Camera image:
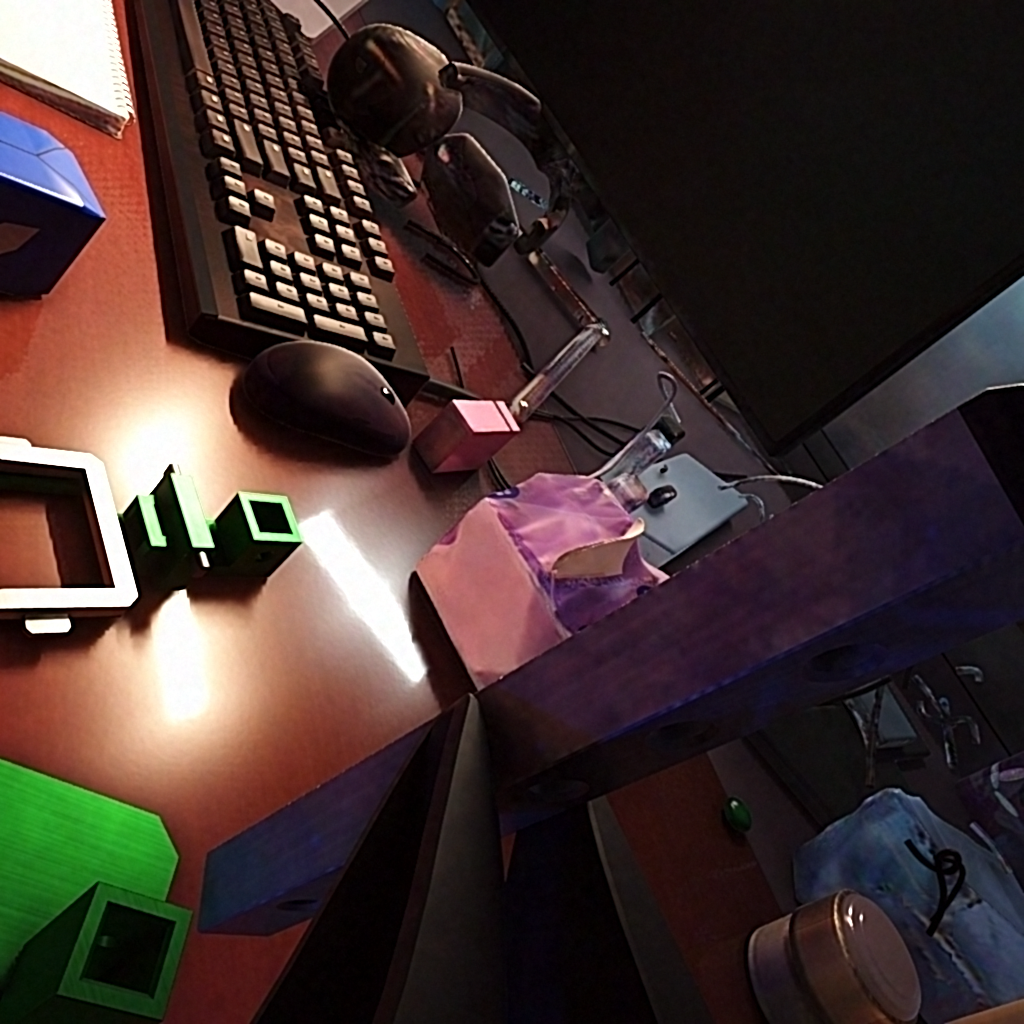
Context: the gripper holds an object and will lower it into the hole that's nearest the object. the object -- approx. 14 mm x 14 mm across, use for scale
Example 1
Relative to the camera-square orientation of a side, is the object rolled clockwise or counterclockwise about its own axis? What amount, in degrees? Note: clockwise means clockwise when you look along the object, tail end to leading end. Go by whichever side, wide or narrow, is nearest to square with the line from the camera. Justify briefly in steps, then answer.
Across its leading end, its midline runs from (227, 935) to (235, 861)
Square to the camera, that would run from (243, 931) to (219, 864)
So it's rolled about 28° clockwise
Answer: clockwise, 28 deg
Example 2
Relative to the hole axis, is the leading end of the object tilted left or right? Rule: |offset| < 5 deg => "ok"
ok
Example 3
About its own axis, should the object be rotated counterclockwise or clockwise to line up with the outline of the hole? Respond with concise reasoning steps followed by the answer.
Across its leading end, its midline runs from (227, 935) to (235, 861)
Matched to the hole, that would run from (220, 934) to (241, 862)
So it's rolled about 12° counterclockwise
Answer: clockwise
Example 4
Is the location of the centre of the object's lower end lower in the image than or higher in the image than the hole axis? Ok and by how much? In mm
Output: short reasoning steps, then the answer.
Leading end at (231, 897), hole at (130, 949)
Gap along the axis ≈ 49.3 mm
Pushed straight in, it lands at (119, 975)
Its miss has a component of 27.7 px down in the image
Scale that way ≈ 5.07 px/mm
Offset = 27.7 / 5.07 = 5.5 mm
Answer: lower, 5.5 mm
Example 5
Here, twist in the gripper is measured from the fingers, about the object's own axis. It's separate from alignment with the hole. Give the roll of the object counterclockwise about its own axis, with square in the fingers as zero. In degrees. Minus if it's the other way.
12
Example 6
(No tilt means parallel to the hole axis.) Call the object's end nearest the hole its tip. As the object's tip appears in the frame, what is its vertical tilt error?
Tip tilted up
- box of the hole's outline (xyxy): [82, 904, 173, 996]
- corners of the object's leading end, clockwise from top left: (202, 858), (265, 864), (259, 936), (193, 933)
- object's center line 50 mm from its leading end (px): (379, 822)
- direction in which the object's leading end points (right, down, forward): [-0.65, 0.50, 0.57]
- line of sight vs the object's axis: 27 deg
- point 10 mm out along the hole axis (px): (150, 935)
